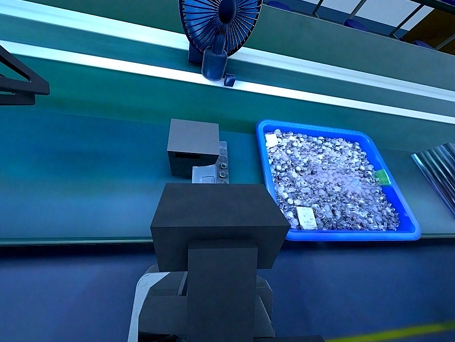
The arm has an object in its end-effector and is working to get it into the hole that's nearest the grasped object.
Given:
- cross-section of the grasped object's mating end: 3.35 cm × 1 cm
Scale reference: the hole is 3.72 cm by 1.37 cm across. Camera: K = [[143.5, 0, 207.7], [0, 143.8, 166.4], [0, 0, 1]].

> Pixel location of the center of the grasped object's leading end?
(204, 166)
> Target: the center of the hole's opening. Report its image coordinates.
(187, 156)
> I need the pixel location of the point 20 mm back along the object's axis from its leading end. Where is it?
(204, 179)
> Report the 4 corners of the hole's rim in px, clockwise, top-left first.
(175, 152), (200, 155), (199, 159), (175, 157)
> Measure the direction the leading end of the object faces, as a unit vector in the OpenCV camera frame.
[-0.01, -0.92, 0.40]
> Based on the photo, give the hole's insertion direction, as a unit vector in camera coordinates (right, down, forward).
[0.00, -0.91, 0.41]
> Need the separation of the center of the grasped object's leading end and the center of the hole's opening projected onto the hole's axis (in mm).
16.5 mm
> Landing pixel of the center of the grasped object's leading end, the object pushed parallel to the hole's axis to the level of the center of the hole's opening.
(204, 156)
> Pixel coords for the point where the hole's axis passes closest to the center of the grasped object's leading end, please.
(187, 166)
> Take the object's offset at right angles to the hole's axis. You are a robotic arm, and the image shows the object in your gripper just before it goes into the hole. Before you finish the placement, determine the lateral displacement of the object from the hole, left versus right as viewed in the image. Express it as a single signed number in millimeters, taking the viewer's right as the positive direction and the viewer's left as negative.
+24.8 mm
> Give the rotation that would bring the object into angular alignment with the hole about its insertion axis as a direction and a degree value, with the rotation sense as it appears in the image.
clockwise 21 deg
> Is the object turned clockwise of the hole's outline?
No.
